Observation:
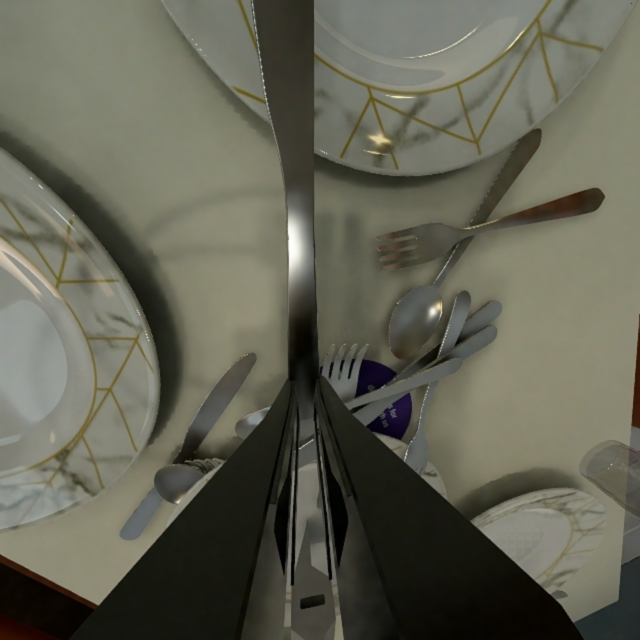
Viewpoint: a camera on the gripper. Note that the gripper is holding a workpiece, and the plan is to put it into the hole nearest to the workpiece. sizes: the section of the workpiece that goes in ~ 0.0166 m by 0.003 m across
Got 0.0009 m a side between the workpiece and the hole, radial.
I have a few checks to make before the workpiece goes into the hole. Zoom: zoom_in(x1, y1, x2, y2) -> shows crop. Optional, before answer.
zoom_in(130, 280, 490, 640)
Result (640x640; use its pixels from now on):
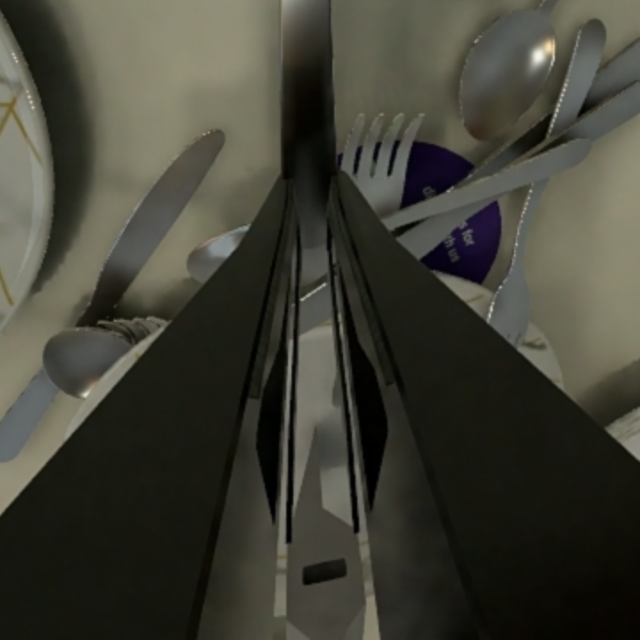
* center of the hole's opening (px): [324, 571]
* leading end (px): [312, 244]
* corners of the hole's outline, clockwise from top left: [301, 566], [345, 557], [347, 576], [302, 586]
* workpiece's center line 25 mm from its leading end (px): [309, 176]
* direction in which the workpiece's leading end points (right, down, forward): [0.00, 0.94, 0.35]
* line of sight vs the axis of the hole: 18°
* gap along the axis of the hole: 156.4 mm
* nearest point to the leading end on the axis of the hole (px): [332, 259]

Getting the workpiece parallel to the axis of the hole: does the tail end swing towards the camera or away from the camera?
away

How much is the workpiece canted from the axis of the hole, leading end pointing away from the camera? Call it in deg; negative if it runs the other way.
5

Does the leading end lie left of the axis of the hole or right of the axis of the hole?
left

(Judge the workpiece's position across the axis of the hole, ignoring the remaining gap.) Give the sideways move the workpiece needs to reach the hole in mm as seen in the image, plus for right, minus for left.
+6.1 mm

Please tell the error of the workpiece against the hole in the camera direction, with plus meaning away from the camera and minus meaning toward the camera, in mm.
+5.5 mm

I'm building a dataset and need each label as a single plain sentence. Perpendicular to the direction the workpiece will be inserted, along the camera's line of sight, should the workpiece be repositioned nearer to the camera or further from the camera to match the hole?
It should be repositioned nearer to the camera.

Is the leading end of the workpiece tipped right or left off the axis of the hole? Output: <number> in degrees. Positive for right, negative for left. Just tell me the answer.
2
